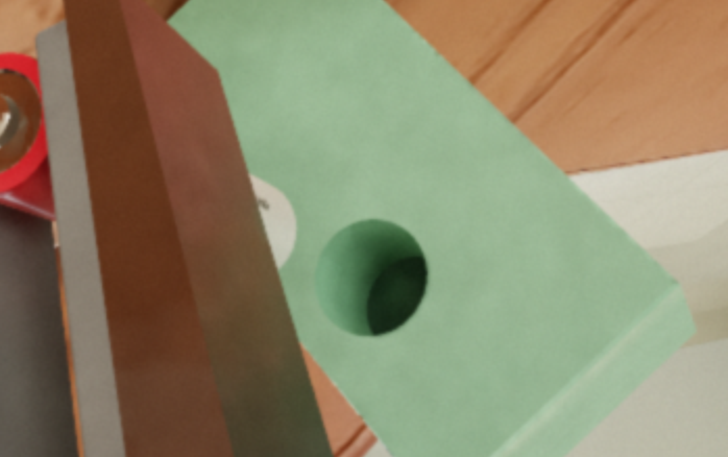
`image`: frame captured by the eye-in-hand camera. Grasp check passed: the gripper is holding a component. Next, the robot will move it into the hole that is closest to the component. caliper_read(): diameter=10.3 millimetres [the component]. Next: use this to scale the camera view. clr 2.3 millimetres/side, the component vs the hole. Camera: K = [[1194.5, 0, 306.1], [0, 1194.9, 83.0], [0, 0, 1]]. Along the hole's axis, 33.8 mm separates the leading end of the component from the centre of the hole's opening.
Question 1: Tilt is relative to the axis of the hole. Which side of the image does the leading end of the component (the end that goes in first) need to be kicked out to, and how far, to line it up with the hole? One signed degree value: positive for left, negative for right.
2°

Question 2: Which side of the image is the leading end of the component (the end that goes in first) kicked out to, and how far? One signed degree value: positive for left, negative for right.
-2°

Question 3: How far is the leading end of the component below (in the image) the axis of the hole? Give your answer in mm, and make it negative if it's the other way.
+2.0

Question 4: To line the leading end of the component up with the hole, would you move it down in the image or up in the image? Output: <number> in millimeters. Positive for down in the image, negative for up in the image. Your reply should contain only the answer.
-2.0

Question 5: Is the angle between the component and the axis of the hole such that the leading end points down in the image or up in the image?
Up

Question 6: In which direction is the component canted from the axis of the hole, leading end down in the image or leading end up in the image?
Up
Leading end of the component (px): (251, 232)
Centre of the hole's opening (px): (370, 276)
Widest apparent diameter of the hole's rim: 119 px
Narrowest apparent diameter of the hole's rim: 111 px
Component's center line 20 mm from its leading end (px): (156, 191)
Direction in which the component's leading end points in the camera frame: [0.37, 0.29, 0.89]
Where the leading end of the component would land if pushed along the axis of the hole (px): (353, 294)
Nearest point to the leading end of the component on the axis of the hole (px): (271, 211)
